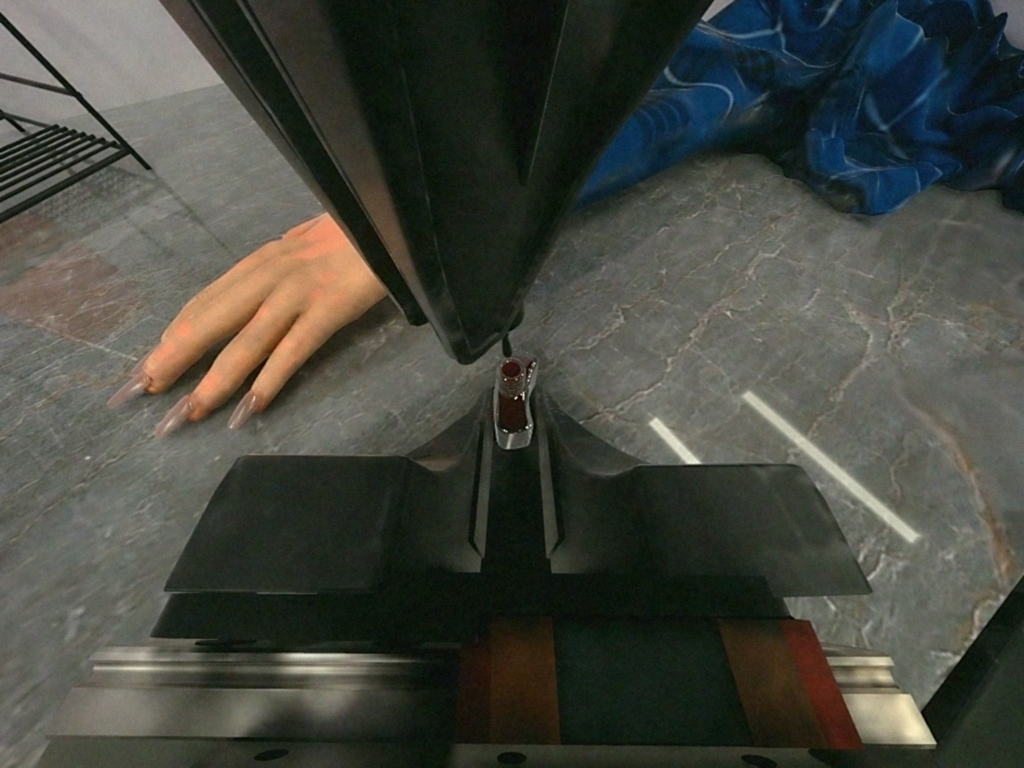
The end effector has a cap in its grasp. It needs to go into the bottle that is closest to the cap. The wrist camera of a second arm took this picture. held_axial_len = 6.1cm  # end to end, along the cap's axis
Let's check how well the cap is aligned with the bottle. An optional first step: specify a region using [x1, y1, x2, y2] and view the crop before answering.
[460, 300, 560, 400]
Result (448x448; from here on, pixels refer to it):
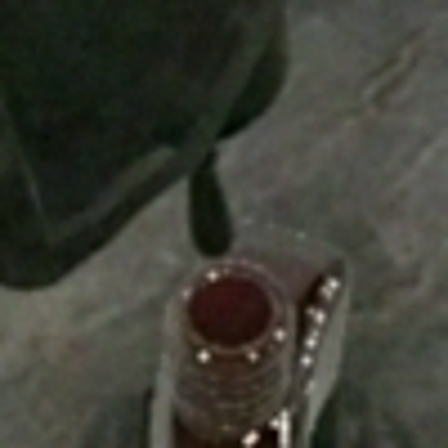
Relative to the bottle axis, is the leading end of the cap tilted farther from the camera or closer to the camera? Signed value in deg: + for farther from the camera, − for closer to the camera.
4
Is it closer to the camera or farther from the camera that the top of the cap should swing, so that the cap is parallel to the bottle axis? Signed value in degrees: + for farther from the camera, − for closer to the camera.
4
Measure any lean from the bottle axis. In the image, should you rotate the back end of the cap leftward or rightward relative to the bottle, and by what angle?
Rightward, 4°
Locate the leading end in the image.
(214, 243)
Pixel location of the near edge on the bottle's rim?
(231, 347)
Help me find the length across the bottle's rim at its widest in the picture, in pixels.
84
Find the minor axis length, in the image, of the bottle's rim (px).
71
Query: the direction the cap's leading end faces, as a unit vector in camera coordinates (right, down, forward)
[0.09, 0.41, 0.91]
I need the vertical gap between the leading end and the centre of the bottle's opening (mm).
9
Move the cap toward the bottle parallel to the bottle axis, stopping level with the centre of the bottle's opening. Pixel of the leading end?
(217, 299)
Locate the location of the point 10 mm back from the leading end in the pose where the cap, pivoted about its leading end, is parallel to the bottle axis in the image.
(210, 170)
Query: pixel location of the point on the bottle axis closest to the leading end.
(227, 255)
